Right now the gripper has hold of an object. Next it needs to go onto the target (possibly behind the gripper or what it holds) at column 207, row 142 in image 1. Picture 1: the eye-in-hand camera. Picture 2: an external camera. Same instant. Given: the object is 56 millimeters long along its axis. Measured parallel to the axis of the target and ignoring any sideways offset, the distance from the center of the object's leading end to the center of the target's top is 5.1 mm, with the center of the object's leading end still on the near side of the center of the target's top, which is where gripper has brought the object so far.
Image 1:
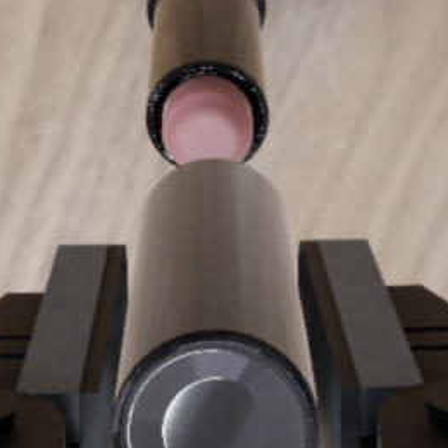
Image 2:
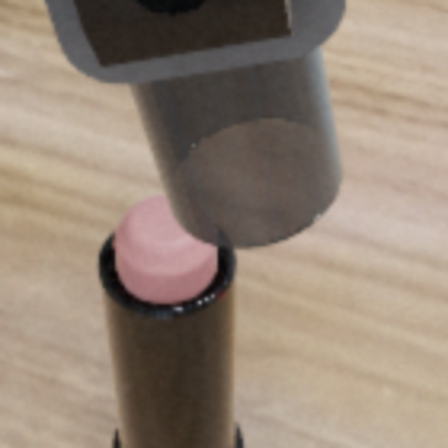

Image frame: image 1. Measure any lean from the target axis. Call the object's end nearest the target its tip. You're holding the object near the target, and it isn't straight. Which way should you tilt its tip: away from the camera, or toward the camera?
toward

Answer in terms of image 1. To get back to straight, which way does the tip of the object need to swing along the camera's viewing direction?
Toward the camera

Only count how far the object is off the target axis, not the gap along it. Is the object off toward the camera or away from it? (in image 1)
away

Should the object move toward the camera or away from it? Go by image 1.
toward

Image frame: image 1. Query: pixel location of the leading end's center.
x=214, y=232

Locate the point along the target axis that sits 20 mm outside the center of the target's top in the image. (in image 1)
x=208, y=219

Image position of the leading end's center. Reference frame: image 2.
x=254, y=181

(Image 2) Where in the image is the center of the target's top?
x=164, y=219

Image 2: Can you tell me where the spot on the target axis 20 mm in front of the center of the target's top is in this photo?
x=156, y=82

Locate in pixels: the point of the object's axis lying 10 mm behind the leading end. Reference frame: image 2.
x=236, y=113

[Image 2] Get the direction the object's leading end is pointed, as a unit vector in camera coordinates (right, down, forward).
[0.30, 0.57, 0.76]

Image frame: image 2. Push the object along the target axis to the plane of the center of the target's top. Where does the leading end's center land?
x=253, y=213

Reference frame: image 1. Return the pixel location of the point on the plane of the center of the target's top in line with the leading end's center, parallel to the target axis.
x=214, y=212
